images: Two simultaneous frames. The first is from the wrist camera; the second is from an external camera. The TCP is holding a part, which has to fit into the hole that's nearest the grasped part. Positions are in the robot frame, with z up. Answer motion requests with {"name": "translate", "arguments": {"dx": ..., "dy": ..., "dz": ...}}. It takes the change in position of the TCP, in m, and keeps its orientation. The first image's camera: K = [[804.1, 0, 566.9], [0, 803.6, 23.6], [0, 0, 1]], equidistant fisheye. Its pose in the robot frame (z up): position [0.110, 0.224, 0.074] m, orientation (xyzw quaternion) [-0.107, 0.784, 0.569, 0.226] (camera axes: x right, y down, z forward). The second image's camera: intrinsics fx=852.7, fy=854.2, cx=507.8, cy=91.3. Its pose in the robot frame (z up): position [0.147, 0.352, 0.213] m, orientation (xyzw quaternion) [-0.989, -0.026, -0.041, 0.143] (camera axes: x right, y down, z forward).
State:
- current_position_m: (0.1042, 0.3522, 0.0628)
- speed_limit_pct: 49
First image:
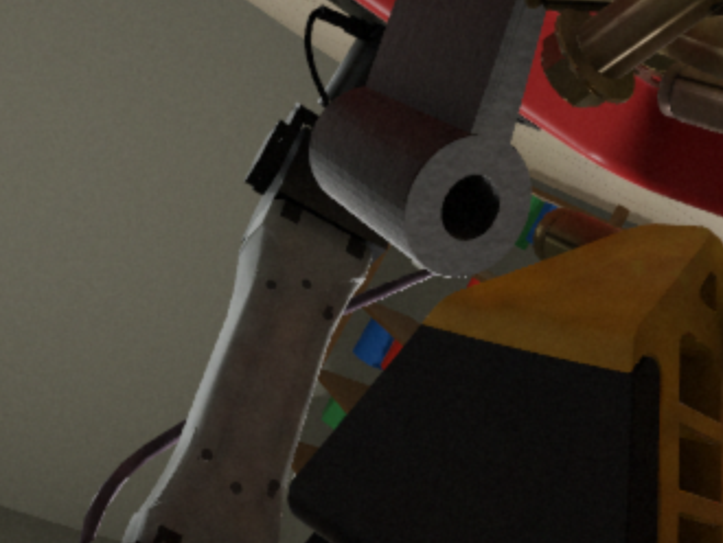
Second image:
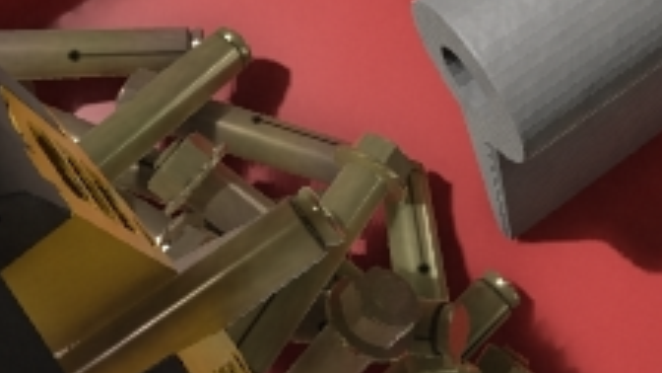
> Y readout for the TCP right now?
0.3522
